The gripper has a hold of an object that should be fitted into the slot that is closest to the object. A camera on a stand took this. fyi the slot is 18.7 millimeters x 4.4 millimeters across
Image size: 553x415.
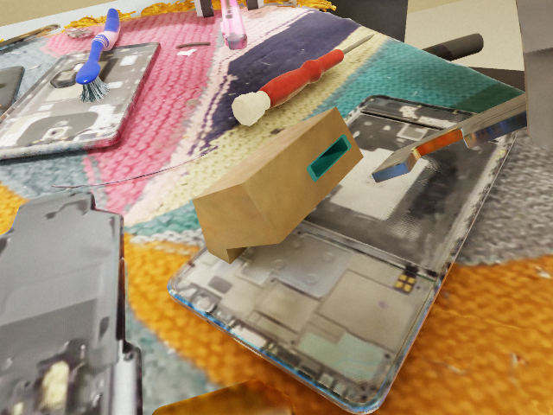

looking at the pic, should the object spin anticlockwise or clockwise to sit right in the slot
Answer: anticlockwise
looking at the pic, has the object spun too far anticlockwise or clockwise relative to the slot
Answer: clockwise
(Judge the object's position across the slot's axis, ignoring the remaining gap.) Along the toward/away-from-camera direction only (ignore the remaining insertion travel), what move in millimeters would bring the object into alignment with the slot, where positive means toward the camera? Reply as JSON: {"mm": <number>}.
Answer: {"mm": -5.1}
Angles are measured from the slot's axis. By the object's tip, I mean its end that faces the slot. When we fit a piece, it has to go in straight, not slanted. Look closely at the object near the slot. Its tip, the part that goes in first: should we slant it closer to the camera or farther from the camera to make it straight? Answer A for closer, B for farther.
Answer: B
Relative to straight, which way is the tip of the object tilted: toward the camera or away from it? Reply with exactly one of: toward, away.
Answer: toward
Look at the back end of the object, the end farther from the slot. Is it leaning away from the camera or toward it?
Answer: Away
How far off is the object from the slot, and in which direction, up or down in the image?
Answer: 7.6 mm down
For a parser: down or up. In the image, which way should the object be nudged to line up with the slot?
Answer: up
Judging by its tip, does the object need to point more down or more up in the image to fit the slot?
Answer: up
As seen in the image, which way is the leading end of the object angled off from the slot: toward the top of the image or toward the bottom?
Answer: bottom
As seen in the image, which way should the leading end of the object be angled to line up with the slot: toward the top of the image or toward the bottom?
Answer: top
